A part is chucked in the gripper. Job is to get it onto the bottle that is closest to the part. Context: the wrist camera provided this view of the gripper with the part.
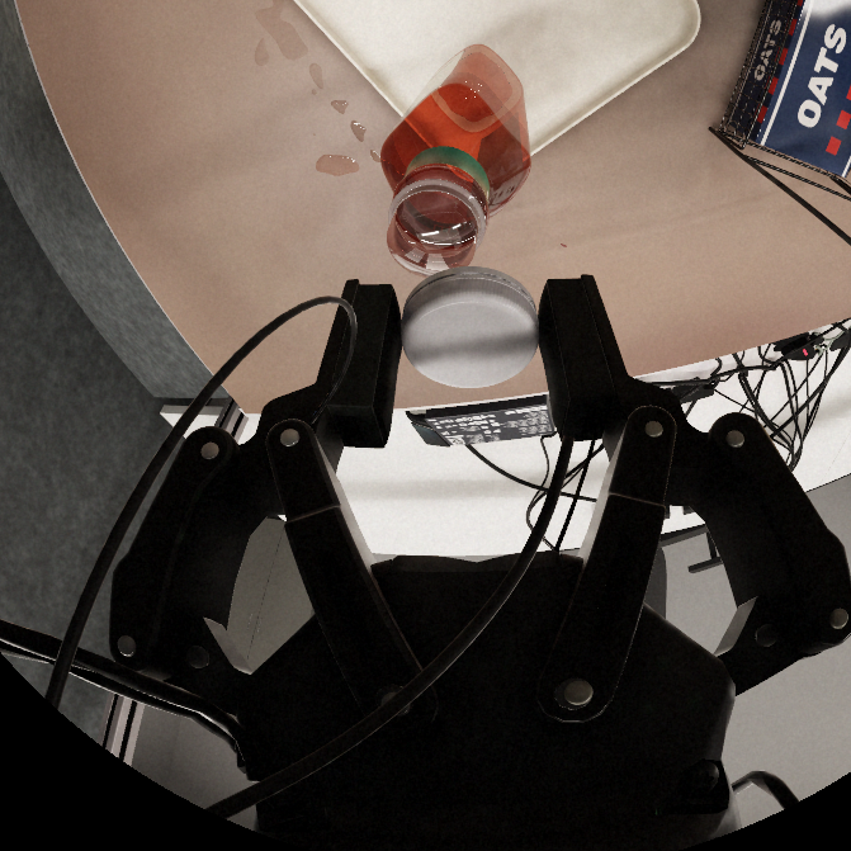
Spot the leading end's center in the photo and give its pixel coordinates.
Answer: (469, 319)
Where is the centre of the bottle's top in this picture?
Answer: (430, 244)
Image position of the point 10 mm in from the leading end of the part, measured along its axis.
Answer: (470, 343)
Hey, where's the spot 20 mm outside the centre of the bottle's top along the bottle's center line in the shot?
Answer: (421, 275)
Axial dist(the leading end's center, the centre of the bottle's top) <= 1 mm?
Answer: no
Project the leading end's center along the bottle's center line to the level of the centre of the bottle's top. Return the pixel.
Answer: (479, 237)
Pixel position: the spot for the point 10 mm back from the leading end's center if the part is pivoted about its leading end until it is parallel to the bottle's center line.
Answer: (467, 343)
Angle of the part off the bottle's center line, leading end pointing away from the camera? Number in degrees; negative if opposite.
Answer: +2
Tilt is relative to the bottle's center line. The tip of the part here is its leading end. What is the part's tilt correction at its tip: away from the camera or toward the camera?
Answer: The tip needs 2° toward the camera.
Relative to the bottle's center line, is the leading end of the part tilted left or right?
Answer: left
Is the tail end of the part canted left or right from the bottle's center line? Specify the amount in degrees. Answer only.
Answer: right, 5°
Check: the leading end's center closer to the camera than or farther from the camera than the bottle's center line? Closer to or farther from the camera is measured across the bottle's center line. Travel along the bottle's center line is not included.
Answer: closer
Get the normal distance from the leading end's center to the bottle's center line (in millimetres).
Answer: 20 mm
